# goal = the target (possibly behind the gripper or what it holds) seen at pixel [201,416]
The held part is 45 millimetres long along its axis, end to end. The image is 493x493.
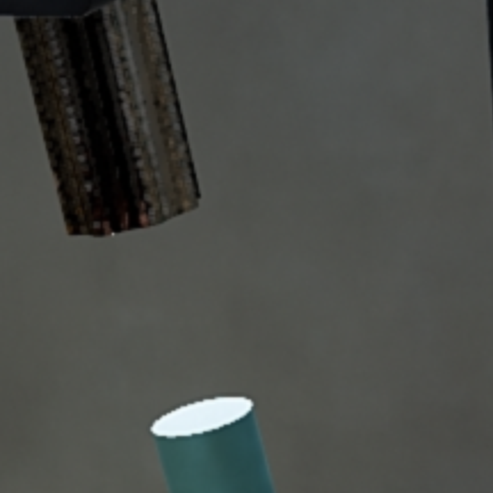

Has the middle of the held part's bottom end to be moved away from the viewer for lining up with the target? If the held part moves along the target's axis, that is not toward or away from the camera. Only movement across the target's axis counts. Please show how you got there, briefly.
Bottom at (134, 215), target at (201, 416)
Gap along the axis ≈ 25.0 mm
Pushed straight on, it lands at (191, 428)
Its miss has a component of 8.4 px toward the viewer
Scale that way ≈ 2.53 px/mm
Offset = 8.4 / 2.53 = 3.3 mm
Answer: Yes

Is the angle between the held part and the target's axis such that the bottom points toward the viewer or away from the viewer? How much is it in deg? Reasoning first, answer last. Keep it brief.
Bottom at (134, 215)
20 mm back along its center line: (91, 33)
If it were straight, that would be at (86, 34)
The difference has a component of 0.2 px toward the viewer
At about 1.23 px/mm, that's 0.2 / 1.23 = 0.2 mm
Its rear end leans asin(0.2 / 20) = 1° that way, so its bottom points away from the viewer
Answer: 1° away

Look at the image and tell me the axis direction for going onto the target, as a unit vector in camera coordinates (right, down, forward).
[0.25, 0.90, 0.35]

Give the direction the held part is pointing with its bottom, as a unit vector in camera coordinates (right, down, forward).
[0.22, 0.91, 0.36]
